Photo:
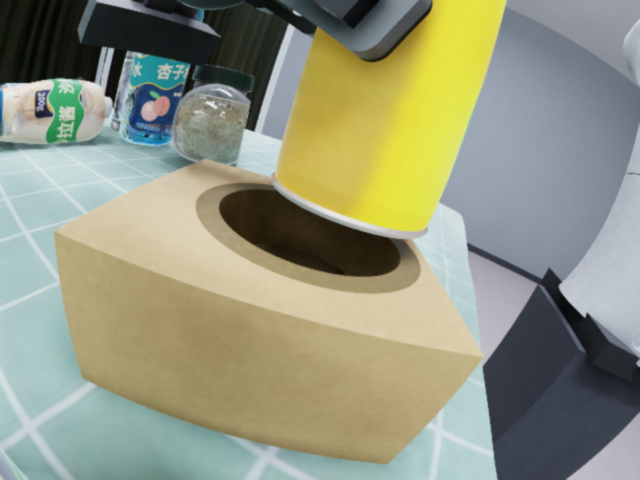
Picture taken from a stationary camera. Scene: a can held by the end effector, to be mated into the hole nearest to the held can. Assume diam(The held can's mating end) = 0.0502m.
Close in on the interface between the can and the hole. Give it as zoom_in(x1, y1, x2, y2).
zoom_in(150, 0, 530, 380)
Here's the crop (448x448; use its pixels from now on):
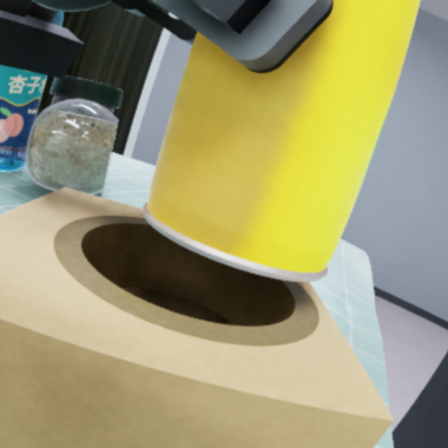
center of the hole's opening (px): [191, 263]
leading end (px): [236, 237]
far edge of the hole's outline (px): [204, 238]
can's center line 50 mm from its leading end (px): [298, 54]
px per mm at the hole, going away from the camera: 1.4
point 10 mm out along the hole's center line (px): [204, 225]
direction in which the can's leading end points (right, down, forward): [-0.29, 0.88, 0.38]
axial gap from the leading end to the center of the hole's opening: 7.8 mm
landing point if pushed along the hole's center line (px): [226, 263]
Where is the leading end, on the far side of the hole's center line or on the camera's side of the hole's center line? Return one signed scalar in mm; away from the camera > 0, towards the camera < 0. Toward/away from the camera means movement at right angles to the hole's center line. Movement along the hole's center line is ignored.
9.2
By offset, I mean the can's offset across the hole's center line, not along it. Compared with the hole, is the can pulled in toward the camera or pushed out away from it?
Pushed out
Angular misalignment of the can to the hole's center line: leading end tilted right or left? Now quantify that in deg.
right, 0.6°
